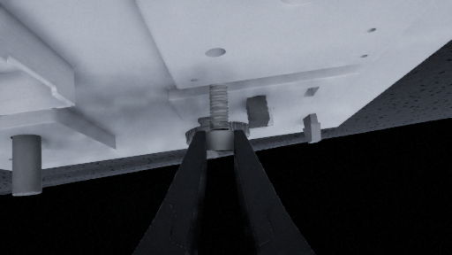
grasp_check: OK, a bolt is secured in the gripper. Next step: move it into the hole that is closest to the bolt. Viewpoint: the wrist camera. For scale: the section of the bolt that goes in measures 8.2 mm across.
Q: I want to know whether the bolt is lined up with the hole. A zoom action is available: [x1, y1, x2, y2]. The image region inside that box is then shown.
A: [140, 10, 280, 150]
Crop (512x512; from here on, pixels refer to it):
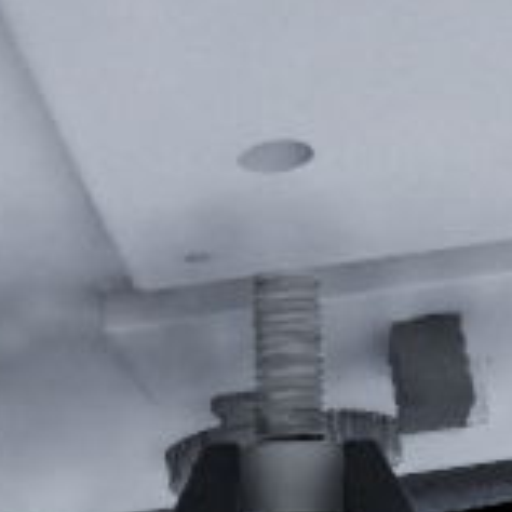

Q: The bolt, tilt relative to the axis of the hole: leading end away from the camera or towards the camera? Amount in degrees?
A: Towards, 6 deg

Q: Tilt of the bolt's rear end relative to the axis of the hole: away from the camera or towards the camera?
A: Away

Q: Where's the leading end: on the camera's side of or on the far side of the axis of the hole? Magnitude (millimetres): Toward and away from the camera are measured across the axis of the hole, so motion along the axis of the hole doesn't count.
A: Far side, 1.0 mm

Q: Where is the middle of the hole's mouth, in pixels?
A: (275, 158)

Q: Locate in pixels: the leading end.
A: (286, 278)

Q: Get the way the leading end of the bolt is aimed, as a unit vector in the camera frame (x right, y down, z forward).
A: [-0.03, -0.99, 0.13]

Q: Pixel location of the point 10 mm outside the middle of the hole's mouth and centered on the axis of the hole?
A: (287, 236)

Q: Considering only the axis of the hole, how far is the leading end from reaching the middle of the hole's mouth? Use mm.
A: 14.9 mm

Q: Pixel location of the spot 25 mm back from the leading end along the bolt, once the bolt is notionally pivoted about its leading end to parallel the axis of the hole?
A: (315, 484)

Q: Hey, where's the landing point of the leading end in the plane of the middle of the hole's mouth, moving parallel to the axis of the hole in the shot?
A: (269, 163)

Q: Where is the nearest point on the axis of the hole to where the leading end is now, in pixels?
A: (292, 274)
